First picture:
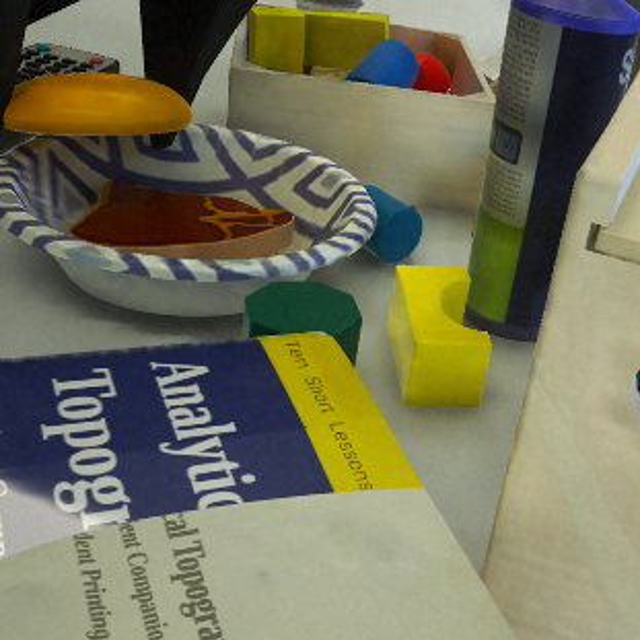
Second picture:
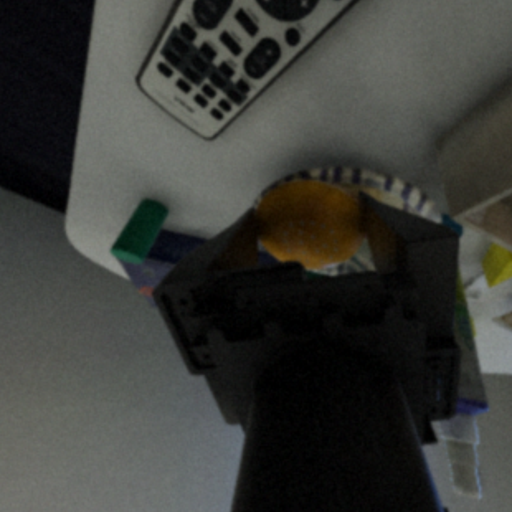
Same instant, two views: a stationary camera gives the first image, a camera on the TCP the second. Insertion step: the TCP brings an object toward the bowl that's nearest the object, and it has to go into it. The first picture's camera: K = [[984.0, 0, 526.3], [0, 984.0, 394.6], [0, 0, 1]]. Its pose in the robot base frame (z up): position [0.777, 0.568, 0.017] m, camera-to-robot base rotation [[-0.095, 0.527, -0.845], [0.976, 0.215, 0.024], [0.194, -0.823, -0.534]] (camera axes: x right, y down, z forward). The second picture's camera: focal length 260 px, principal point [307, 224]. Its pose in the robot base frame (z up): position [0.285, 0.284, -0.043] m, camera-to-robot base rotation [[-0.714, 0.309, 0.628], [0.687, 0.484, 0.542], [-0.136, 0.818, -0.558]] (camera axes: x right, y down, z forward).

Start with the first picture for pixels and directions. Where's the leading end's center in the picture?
[97, 127]
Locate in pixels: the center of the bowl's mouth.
[191, 185]
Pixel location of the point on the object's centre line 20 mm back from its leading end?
[92, 76]
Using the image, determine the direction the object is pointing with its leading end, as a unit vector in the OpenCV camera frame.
[-0.04, 0.94, 0.35]
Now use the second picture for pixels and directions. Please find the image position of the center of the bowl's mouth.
[339, 239]
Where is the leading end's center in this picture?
[309, 223]
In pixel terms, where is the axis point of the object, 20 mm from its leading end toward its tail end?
[306, 243]
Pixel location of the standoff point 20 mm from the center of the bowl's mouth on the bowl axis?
[338, 261]
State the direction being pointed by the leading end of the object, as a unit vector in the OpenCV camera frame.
[0.10, -0.64, 0.76]
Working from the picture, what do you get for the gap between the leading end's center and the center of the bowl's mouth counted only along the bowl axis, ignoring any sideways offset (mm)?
12.2 mm
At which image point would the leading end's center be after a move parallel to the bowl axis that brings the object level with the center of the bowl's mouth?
[311, 209]
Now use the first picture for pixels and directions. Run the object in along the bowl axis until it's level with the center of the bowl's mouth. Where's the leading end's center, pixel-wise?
[98, 156]
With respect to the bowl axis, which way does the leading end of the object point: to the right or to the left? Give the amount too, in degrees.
right, 4 degrees
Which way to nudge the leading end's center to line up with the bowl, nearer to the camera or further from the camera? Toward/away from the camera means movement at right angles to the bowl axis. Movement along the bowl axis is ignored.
nearer
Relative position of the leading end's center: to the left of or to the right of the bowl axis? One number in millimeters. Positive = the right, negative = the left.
-35.8
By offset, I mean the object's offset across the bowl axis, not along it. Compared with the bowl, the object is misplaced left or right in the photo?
Left
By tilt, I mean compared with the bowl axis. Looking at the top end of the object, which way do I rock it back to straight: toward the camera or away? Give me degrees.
Toward the camera, 15°
